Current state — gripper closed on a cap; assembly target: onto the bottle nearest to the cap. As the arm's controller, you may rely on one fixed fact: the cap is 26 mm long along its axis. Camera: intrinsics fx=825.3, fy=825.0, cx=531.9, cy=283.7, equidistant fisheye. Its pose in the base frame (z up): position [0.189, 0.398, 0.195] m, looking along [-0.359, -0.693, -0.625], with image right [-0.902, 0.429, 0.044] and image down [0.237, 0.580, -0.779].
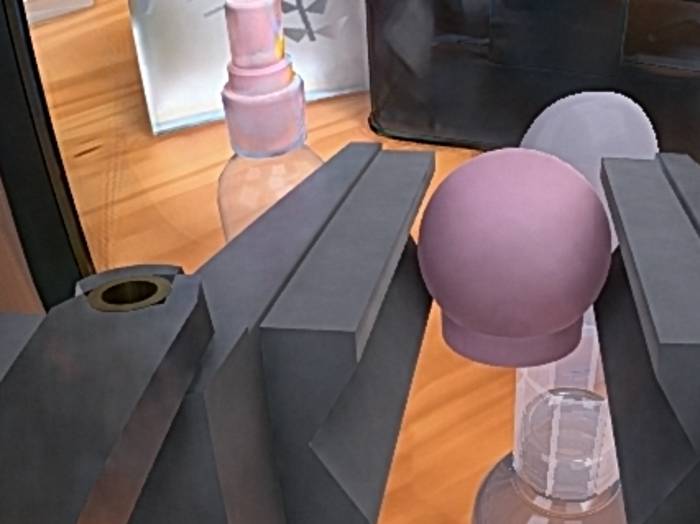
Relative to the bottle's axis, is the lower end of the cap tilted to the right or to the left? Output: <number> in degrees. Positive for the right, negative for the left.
1

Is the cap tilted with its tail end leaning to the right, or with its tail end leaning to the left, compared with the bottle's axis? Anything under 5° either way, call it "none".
none

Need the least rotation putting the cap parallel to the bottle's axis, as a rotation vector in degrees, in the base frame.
[-12, 6, 0]

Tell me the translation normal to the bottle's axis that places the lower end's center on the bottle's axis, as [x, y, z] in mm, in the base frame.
[-8.8, 4.1, 0.0]

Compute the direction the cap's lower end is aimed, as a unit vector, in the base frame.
[0.10, 0.21, -0.97]

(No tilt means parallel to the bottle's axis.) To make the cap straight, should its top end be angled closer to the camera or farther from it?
It should be angled closer to the camera.

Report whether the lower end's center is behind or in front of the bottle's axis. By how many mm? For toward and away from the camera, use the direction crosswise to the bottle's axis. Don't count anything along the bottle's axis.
1 mm in front

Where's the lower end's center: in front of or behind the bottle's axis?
In front
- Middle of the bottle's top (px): (578,362)
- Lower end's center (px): (511,332)
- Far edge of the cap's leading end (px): (516,301)
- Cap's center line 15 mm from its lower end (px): (515,231)
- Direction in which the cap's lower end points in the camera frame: [-0.04, 0.90, 0.43]
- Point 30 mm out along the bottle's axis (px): (598,181)
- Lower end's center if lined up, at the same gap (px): (582,334)
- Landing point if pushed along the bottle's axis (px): (510,360)
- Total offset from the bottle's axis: 10 mm
